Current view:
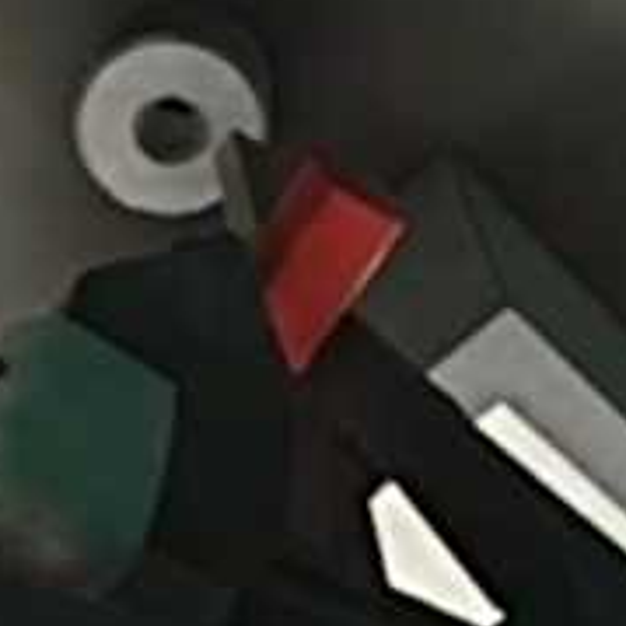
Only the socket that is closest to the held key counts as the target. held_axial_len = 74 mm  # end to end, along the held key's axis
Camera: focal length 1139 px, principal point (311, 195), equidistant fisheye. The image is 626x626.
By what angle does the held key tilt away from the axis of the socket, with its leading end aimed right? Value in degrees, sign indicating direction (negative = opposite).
-6

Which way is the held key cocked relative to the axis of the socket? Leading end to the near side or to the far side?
far side

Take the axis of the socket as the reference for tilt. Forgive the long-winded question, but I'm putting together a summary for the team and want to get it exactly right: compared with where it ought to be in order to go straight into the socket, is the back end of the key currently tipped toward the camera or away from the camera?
Toward

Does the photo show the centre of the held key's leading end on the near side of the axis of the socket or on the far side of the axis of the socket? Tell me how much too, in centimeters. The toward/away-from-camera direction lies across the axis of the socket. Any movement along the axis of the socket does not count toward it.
0.44 cm to the near side

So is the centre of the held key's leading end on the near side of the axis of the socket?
yes
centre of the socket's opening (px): (170, 129)
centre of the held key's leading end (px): (238, 151)
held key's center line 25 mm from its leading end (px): (251, 198)
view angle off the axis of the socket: 22°
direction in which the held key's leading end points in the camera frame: [-0.15, -0.38, 0.91]
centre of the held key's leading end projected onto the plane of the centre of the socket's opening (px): (239, 118)
